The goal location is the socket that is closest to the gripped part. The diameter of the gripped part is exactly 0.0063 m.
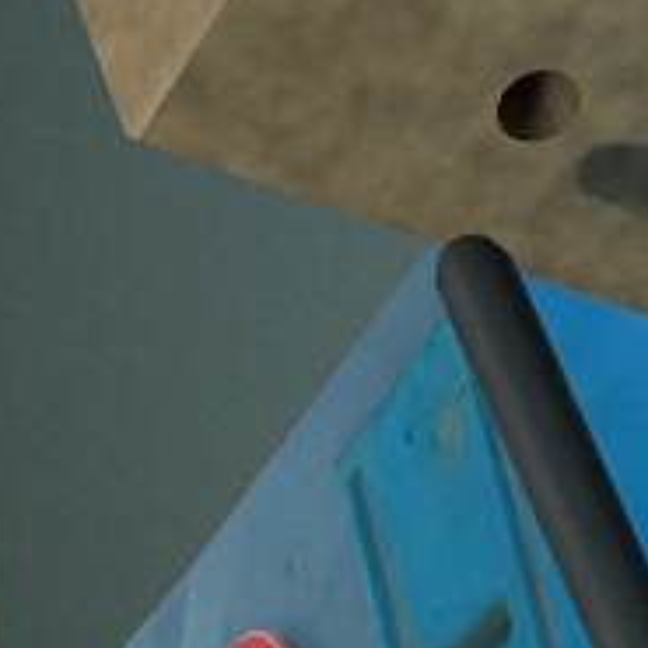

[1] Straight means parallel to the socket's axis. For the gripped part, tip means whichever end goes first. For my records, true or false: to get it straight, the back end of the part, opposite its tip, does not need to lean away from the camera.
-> True
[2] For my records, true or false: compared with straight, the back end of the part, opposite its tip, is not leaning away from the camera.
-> False
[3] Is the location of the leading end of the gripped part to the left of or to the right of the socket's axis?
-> left
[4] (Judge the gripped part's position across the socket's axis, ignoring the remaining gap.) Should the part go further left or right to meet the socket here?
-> right
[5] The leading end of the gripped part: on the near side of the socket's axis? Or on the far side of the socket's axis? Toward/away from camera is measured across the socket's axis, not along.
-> near side
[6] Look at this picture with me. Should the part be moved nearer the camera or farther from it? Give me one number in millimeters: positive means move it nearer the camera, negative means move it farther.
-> -4 mm
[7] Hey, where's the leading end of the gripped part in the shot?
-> (461, 242)
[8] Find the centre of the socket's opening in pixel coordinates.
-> (539, 106)
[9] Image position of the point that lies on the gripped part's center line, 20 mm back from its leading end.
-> (557, 463)
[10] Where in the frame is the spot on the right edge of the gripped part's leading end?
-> (492, 229)
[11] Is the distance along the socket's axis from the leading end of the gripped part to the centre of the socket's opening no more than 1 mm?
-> no
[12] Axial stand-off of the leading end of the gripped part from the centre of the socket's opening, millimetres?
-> 13 mm
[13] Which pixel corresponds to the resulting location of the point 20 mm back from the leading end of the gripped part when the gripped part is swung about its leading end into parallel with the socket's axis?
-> (550, 432)
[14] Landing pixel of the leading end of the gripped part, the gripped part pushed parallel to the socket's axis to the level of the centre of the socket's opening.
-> (407, 127)
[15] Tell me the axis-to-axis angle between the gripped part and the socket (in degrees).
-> 12
